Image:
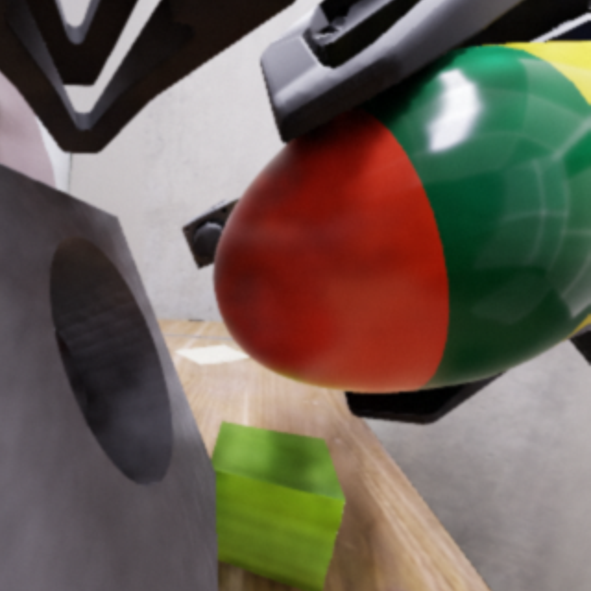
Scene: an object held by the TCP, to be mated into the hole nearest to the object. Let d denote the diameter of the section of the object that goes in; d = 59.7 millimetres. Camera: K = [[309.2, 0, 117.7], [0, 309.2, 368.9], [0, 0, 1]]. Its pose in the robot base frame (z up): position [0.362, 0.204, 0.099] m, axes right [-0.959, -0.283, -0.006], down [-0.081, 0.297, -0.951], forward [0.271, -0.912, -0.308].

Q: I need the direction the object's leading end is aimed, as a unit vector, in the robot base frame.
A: [0.92, 0.00, -0.39]
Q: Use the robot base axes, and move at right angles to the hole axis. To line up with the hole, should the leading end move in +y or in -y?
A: +y
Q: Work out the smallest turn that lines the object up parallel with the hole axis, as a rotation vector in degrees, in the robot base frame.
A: [0, 0, 0]
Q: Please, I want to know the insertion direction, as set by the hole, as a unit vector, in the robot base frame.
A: [0.92, 0.00, -0.39]
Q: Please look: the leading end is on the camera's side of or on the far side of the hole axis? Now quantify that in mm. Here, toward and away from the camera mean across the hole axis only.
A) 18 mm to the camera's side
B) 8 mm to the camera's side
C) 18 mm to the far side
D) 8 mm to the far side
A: D
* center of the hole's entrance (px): (128, 357)
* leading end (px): (219, 311)
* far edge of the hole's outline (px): (155, 345)
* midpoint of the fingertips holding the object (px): (364, 294)
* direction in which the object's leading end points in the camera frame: [-0.88, 0.30, 0.37]
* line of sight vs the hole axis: 71°
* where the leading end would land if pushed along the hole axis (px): (132, 342)
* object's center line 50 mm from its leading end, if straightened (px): (476, 218)
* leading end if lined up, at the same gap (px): (222, 324)
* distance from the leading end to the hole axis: 9 mm
